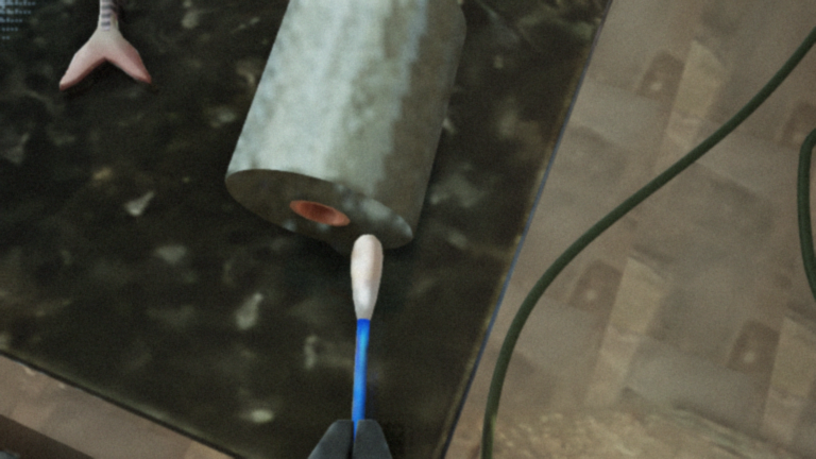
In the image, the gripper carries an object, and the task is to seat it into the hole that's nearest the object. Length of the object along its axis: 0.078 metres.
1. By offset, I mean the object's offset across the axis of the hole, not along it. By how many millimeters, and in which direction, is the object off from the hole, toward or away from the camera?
4.8 mm toward the camera
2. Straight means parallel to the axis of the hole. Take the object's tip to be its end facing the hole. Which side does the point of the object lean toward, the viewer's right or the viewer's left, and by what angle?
The viewer's left, 11°
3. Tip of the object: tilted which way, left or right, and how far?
11° to the left
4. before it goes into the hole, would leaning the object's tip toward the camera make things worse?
no
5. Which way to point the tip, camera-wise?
Toward the camera.
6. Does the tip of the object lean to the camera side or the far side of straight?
It leans to the far side, by 7°.
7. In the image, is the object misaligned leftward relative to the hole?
No
